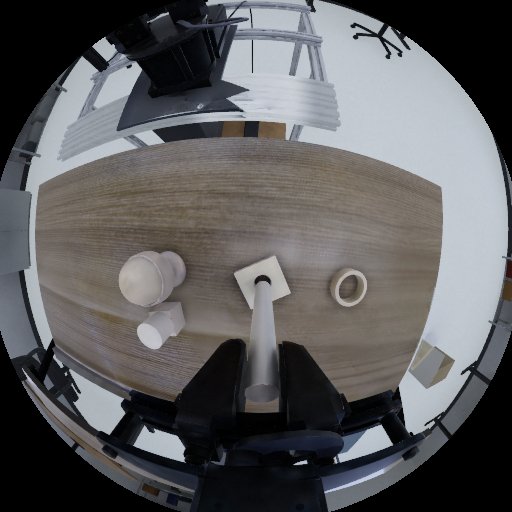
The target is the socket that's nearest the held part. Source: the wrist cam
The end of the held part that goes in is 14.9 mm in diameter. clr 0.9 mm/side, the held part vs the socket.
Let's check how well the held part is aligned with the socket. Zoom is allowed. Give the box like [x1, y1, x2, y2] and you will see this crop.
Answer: [220, 250, 320, 350]
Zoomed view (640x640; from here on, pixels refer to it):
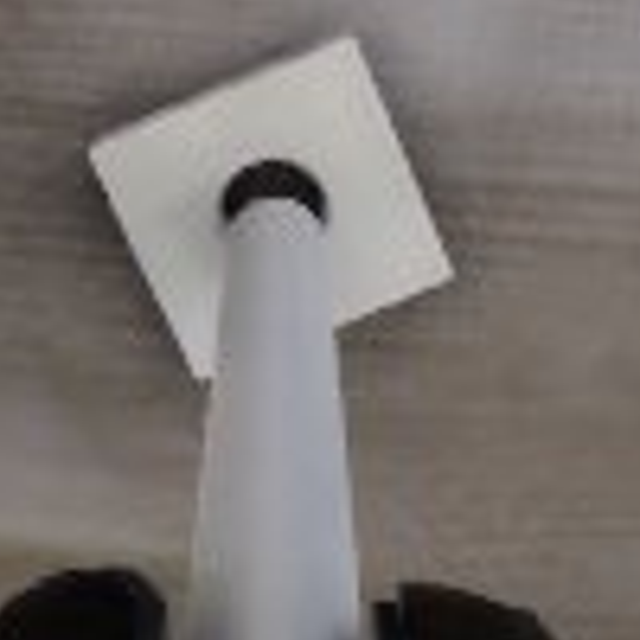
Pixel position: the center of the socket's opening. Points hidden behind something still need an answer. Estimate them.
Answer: (273, 213)
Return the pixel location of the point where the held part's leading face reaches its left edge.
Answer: (226, 246)
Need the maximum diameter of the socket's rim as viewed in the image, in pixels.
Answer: 109 px
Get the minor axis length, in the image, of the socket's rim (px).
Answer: 104 px
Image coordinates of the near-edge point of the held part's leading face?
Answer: (271, 197)
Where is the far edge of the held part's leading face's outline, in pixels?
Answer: (278, 288)
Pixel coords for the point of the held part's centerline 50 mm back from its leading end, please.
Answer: (280, 409)
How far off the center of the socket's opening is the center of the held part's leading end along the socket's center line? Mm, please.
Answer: Can't tell exactly at this size: about 6 to 26 mm. A closer look would help.
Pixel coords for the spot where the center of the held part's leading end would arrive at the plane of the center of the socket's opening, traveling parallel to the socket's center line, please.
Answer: (274, 226)
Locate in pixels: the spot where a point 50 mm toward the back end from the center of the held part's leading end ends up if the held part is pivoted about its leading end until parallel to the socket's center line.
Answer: (285, 373)
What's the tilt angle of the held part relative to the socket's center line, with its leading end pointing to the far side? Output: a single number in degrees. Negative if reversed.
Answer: -5
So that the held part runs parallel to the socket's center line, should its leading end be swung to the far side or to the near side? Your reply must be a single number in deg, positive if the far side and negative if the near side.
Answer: 5
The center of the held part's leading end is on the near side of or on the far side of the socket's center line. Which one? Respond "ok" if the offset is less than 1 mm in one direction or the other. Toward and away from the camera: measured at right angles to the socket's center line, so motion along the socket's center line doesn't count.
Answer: far side
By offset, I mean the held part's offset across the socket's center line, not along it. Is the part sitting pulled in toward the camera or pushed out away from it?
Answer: Pushed out away from the camera, 2 mm.
